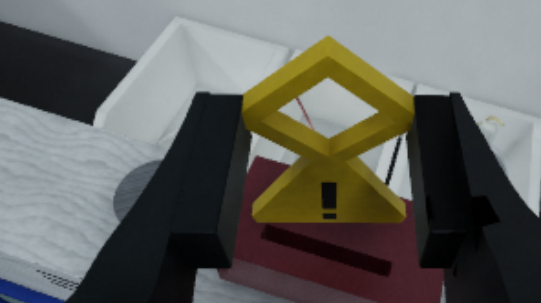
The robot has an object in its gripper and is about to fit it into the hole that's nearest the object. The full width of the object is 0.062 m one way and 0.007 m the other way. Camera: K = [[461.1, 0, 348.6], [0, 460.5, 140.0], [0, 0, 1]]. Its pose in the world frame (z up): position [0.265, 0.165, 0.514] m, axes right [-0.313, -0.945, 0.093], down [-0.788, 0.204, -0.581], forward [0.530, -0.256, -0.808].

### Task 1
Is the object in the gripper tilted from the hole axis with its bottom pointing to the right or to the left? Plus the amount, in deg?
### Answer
Right, 3.3 degrees
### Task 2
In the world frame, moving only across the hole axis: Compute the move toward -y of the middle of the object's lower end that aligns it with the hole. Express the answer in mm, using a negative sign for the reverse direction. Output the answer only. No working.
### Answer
-0.6
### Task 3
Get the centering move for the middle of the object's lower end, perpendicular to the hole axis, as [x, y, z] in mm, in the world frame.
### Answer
[-2.7, 0.6, 0.0]
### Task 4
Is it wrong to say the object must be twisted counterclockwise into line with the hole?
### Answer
Yes
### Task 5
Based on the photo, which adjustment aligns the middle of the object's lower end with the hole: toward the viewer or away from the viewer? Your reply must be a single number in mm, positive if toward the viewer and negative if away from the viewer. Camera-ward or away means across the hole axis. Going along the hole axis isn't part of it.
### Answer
+2.7
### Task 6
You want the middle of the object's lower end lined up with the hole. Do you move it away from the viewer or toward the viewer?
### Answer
Toward
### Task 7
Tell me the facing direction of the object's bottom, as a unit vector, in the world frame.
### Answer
[0.02, -0.07, -1.00]
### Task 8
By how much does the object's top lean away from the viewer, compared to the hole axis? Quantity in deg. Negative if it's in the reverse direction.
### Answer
-2.9
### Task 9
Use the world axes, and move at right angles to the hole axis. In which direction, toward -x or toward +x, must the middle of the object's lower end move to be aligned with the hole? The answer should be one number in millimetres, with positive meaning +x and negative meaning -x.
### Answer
-2.7
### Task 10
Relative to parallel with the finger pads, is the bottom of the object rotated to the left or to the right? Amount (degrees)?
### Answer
Left, 0.2 degrees
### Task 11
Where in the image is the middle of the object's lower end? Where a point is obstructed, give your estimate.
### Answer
[329, 215]
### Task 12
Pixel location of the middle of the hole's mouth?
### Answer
[326, 250]
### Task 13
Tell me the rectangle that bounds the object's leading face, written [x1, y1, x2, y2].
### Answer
[255, 207, 402, 223]
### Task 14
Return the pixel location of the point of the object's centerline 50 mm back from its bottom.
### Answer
[328, 152]
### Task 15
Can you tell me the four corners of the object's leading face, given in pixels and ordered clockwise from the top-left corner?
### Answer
[257, 207], [401, 208], [402, 223], [255, 223]
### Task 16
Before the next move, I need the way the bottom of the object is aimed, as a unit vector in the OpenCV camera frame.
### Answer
[-0.03, 0.55, 0.84]
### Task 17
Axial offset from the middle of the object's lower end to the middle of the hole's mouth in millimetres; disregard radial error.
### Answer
30.4 mm
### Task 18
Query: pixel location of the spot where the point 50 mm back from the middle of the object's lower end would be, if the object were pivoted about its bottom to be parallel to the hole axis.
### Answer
[338, 147]
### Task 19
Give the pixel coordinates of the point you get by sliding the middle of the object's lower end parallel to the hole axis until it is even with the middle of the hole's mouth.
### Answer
[325, 244]
